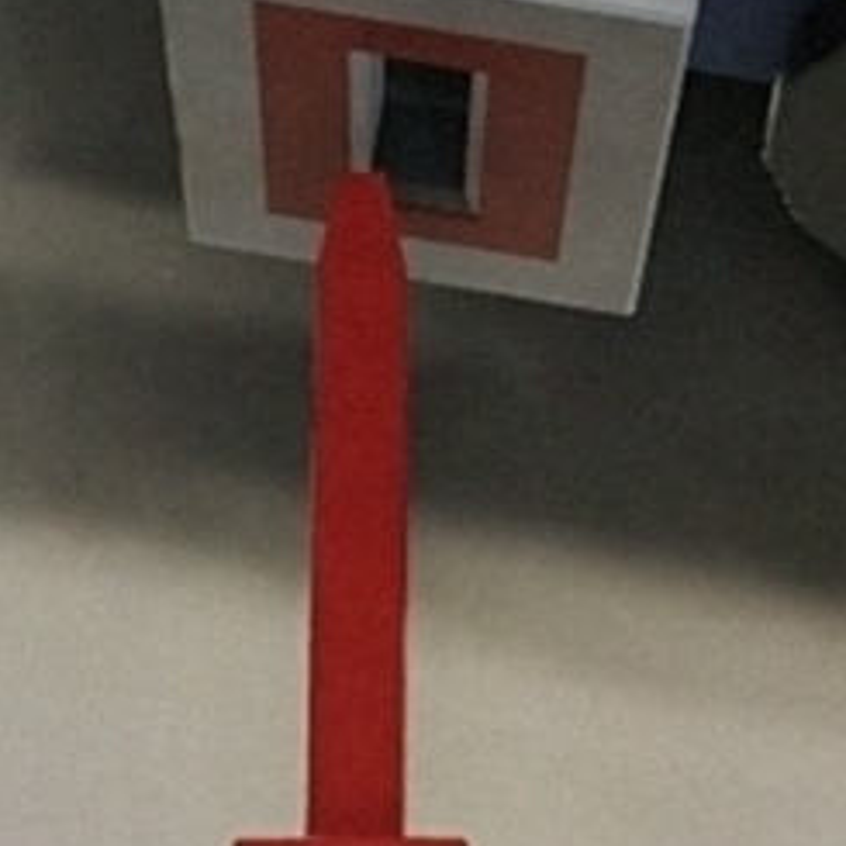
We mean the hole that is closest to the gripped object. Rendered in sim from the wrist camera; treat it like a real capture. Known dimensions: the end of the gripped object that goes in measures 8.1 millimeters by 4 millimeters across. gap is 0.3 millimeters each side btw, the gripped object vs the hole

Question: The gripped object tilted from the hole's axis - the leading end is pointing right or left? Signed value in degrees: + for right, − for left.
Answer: -9

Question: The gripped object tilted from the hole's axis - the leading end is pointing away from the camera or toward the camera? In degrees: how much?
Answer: Away, 12°

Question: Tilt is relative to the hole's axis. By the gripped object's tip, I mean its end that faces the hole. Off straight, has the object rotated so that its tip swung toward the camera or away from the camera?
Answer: Away from the camera

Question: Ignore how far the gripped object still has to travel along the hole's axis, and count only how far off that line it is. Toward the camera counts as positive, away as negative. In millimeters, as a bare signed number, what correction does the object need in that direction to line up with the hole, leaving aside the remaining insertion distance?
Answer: 4

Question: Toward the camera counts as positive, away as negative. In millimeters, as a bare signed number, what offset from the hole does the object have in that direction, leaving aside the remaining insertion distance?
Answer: -4

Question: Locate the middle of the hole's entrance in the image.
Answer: (415, 136)

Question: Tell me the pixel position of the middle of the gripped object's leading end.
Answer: (363, 206)

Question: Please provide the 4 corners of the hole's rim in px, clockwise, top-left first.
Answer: (361, 57), (478, 78), (465, 208), (359, 189)

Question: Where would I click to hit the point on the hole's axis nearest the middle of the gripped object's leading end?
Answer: (407, 180)

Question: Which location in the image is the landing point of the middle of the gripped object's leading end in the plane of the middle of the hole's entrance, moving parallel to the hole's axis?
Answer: (371, 163)

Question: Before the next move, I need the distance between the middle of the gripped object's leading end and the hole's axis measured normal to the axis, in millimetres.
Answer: 4 mm
